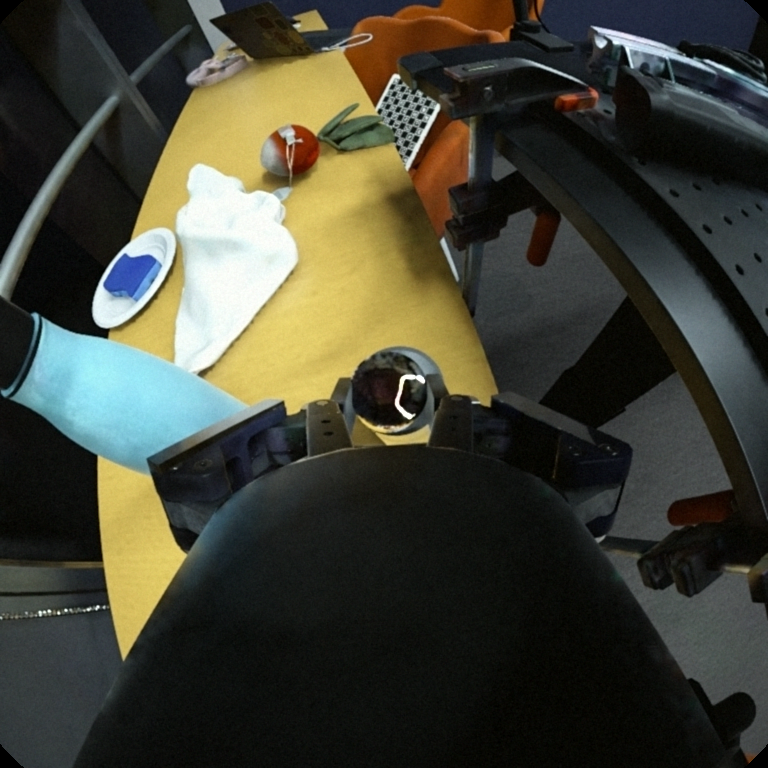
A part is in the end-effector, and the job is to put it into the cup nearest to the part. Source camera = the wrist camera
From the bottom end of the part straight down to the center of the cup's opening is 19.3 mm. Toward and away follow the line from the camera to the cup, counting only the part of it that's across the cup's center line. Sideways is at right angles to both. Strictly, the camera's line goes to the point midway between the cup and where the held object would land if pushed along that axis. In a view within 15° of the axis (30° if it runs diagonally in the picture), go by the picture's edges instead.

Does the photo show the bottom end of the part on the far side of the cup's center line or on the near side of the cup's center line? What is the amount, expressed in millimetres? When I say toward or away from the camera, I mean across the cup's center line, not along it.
9 mm to the near side

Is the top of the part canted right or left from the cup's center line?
Right

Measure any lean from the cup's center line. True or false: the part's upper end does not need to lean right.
true

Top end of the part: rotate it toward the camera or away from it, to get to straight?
Away

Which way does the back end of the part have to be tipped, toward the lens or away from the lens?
Away from the lens

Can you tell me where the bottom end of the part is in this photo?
(387, 398)

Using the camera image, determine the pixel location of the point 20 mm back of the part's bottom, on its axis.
(388, 393)

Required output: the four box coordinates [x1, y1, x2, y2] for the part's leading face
[353, 364, 421, 432]

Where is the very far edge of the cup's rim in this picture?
(380, 355)

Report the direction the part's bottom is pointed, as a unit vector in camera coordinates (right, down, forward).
[-0.02, 0.17, 0.99]

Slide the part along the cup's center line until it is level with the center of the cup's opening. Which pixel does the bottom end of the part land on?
(392, 408)

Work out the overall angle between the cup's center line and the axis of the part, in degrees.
15
